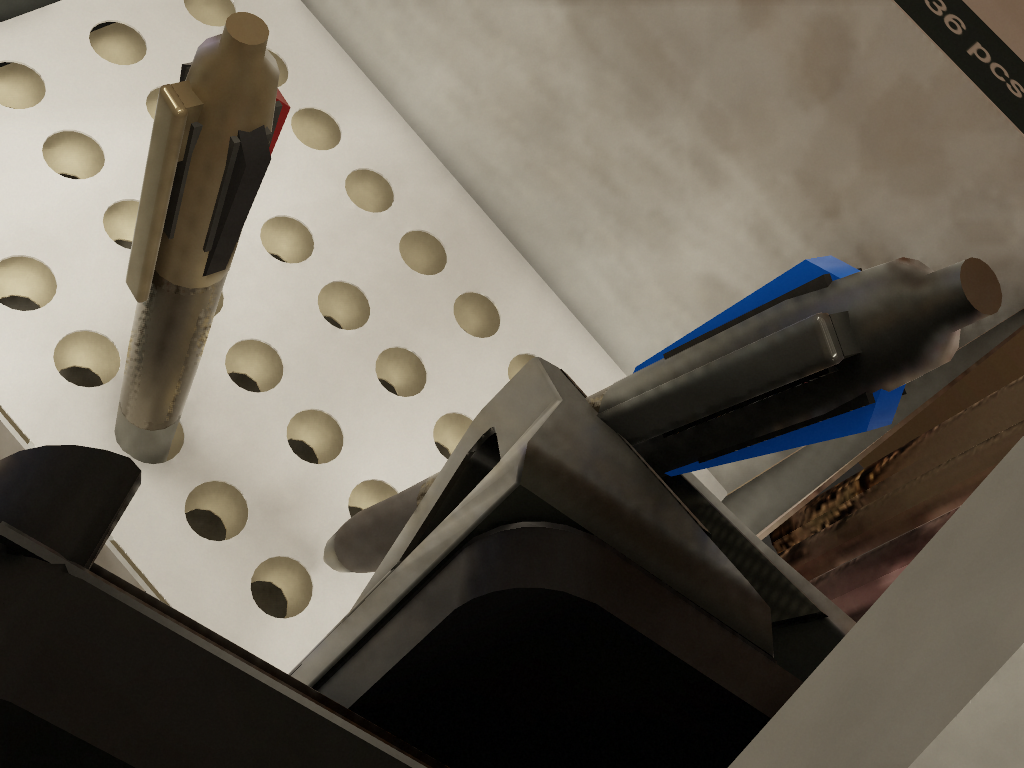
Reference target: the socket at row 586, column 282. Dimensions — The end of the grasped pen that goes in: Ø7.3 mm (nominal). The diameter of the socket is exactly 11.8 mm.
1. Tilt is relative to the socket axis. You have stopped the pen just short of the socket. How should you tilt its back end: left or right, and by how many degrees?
Left, 4°

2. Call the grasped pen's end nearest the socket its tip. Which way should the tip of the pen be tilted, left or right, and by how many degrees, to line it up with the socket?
Right, 4 degrees

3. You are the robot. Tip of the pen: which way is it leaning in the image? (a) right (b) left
b

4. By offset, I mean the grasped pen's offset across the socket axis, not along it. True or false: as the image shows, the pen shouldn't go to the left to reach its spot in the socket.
False

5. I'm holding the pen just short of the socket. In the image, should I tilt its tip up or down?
Down

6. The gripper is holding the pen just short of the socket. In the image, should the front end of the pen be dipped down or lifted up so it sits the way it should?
down

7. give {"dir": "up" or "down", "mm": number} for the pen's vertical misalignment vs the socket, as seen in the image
{"dir": "up", "mm": 4}

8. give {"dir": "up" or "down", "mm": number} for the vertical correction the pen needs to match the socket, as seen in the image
{"dir": "down", "mm": 4}

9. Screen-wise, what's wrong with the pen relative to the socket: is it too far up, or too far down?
It's too far up on the screen.
